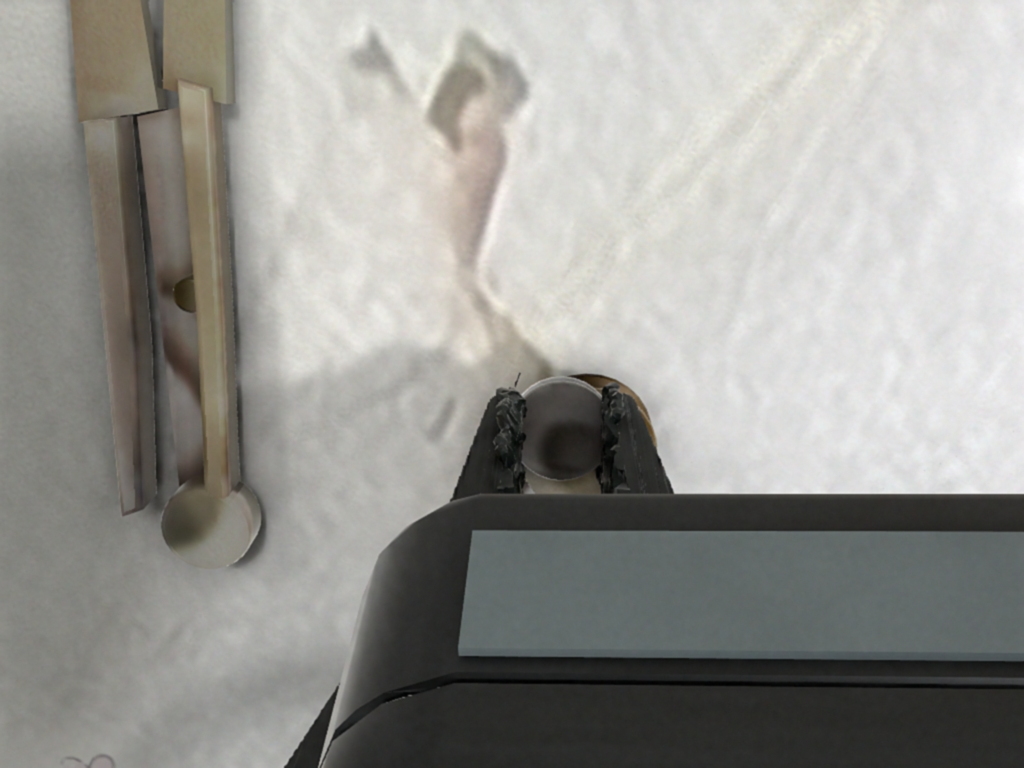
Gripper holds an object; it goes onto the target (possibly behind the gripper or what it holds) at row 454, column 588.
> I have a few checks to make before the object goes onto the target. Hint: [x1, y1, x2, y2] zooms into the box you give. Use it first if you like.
[400, 300, 700, 600]
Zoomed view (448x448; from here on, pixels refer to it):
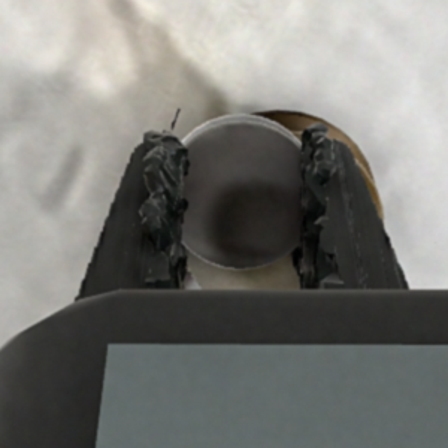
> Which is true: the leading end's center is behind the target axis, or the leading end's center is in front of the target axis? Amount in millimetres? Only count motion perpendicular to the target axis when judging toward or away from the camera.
in front, 6.3 mm
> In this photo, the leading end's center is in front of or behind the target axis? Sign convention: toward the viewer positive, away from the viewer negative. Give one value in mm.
+6.3
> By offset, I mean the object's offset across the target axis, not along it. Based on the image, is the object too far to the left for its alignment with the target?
Yes
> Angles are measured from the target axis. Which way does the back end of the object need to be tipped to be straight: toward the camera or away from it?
The back end needs to be tipped away from the camera.
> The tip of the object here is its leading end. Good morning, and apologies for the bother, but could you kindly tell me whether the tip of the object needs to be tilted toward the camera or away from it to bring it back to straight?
Toward
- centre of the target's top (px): (281, 230)
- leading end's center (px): (240, 186)
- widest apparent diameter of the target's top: 206 px
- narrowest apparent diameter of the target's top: 189 px
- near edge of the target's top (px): (271, 132)
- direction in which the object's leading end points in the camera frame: [0.04, -0.24, 0.97]
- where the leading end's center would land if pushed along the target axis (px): (240, 182)
